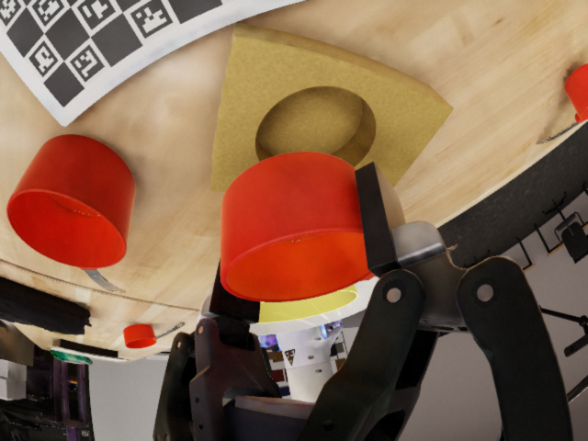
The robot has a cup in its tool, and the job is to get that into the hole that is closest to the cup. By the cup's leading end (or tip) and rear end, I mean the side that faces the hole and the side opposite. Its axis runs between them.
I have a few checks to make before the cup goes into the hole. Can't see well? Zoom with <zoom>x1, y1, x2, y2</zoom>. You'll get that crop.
<zoom>110, 0, 450, 340</zoom>
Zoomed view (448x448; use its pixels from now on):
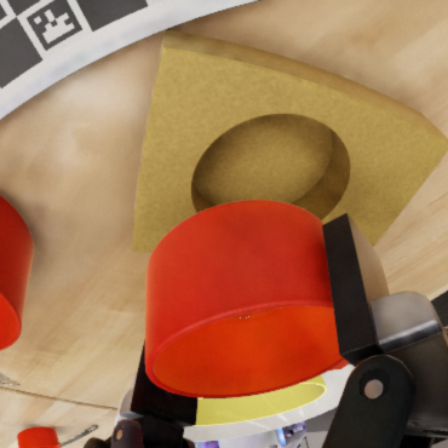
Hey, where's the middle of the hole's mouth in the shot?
[274, 187]
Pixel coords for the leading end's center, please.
[241, 267]
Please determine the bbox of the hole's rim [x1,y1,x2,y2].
[191, 113, 350, 242]
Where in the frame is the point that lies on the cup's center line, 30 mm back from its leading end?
[259, 351]
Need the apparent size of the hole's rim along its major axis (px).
163 px
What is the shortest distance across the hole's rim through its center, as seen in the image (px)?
124 px
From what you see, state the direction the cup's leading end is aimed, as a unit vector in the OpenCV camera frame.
[-0.17, -0.82, 0.55]
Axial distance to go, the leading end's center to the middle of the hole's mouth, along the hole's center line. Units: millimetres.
33 mm
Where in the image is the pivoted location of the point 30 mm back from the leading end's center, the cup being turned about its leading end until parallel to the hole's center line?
[260, 351]
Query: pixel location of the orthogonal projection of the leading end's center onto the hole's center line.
[298, 250]
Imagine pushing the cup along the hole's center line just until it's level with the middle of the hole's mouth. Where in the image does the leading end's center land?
[226, 202]
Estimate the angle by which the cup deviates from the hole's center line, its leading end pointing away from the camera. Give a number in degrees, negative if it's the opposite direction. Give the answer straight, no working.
0
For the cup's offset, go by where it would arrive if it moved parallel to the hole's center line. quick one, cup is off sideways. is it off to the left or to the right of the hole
to the left
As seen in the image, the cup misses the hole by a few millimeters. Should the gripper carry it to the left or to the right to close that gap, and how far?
To the right, 19 mm
